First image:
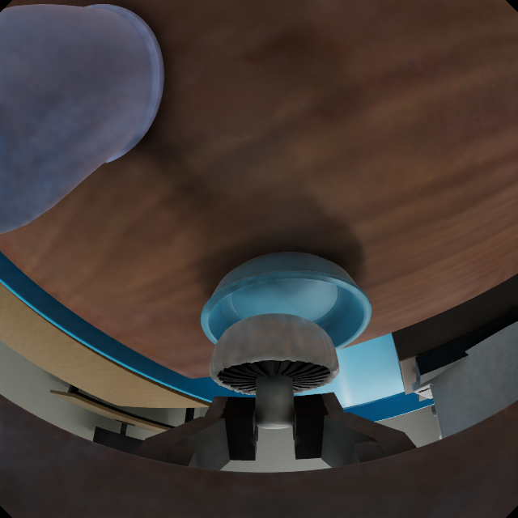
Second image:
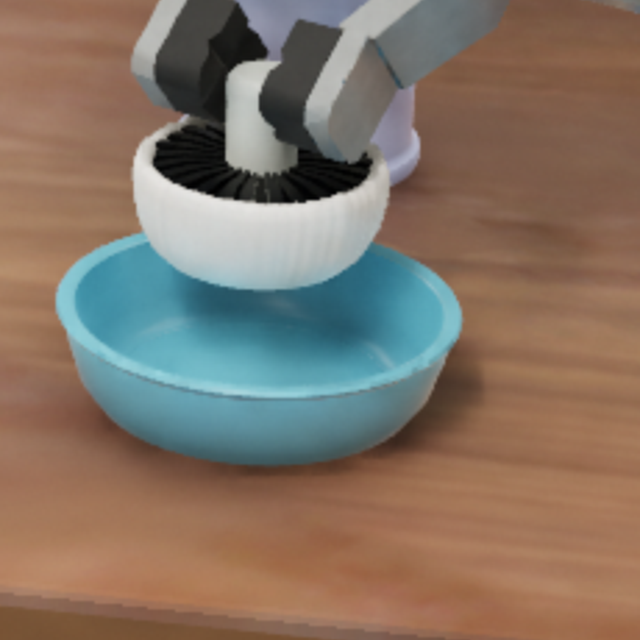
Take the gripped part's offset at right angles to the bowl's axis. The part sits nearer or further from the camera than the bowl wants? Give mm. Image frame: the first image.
Nearer, 7.2 mm.
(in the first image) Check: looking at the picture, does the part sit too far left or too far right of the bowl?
Too far left
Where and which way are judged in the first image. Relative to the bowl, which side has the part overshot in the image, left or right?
Left
